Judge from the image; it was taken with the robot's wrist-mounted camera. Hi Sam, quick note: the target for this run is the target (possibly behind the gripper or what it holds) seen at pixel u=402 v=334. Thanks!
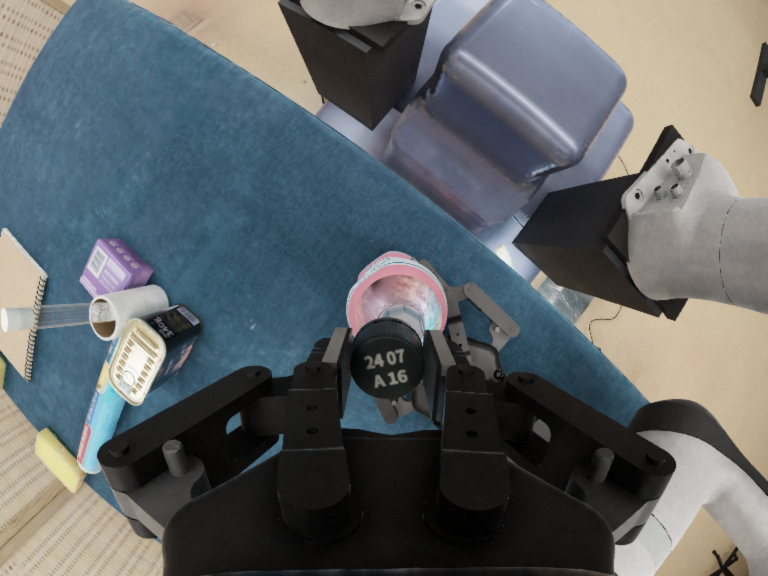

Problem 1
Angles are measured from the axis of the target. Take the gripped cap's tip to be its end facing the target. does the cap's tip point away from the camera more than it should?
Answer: no
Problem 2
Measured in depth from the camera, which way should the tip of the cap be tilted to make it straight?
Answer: Away from the camera
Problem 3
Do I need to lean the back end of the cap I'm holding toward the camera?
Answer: Yes.
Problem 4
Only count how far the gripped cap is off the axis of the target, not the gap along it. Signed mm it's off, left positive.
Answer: 7.8 mm
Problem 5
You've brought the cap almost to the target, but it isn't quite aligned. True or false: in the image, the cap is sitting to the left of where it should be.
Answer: True
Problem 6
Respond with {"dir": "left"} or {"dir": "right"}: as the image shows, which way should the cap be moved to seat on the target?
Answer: {"dir": "right"}
